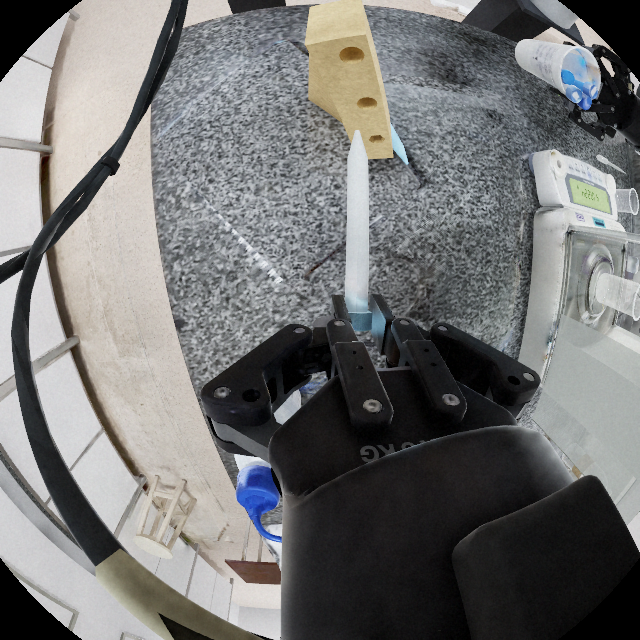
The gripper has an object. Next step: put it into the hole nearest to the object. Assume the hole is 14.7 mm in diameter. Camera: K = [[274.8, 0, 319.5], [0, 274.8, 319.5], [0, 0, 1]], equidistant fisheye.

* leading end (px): (357, 131)
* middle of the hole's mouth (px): (367, 103)
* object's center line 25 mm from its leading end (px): (357, 162)
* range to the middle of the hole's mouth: 22.1 cm
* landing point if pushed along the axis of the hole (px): (356, 101)
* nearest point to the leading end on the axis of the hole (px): (368, 133)
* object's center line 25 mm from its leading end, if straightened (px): (357, 160)
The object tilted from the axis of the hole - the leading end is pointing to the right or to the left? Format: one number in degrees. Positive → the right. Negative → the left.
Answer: 0
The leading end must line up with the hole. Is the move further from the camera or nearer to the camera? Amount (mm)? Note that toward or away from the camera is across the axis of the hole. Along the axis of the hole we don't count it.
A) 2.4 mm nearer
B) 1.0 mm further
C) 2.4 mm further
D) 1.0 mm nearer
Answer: C
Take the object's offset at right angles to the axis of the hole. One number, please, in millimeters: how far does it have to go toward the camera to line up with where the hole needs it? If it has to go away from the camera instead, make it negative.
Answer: -2.4 mm
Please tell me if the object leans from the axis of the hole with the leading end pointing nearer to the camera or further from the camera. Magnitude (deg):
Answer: 6 deg nearer
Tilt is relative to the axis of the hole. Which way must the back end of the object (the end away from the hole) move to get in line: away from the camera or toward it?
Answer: Toward it
